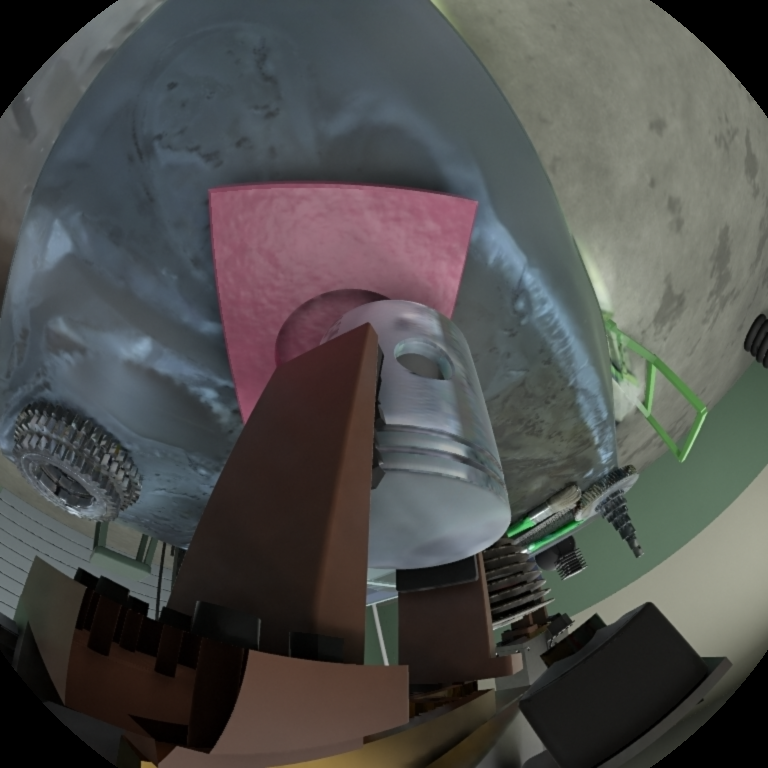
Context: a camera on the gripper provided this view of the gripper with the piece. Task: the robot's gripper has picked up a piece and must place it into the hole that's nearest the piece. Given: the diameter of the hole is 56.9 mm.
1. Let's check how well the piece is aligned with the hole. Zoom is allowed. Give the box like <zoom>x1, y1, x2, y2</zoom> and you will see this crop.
<zoom>200, 260, 570, 630</zoom>
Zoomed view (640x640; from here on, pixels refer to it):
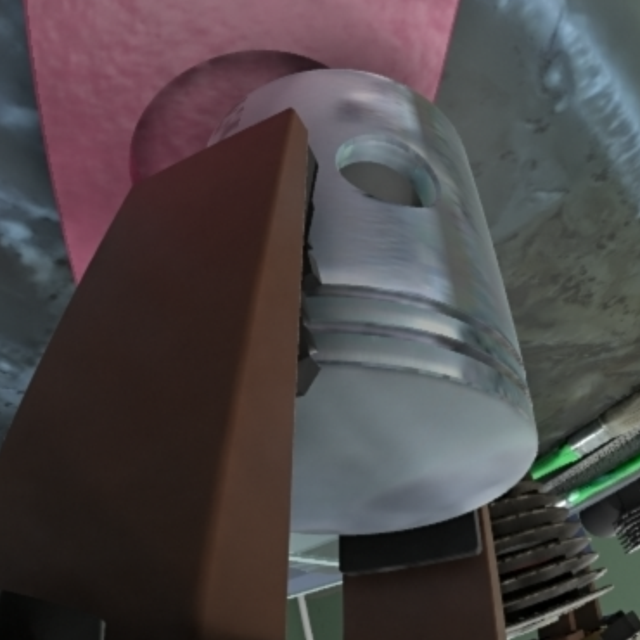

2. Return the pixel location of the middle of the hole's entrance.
(255, 166)

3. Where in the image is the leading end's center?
(335, 191)

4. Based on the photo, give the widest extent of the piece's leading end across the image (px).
267 px

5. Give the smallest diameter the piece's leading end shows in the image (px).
213 px

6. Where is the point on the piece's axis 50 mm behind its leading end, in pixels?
(330, 404)

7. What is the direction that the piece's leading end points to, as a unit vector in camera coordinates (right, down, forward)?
[0.04, -0.65, 0.76]

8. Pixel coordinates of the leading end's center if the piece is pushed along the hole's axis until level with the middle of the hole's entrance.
(321, 154)

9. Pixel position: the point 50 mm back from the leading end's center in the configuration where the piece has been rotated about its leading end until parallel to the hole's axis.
(407, 398)

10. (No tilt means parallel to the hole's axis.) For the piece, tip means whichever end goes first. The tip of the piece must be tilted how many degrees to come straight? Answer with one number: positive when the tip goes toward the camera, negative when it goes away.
+3°

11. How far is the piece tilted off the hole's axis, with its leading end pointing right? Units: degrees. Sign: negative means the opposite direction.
13

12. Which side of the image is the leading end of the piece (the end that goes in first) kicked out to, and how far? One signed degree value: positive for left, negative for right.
-13°

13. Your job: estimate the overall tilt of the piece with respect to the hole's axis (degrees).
13°

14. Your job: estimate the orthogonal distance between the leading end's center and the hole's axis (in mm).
15 mm
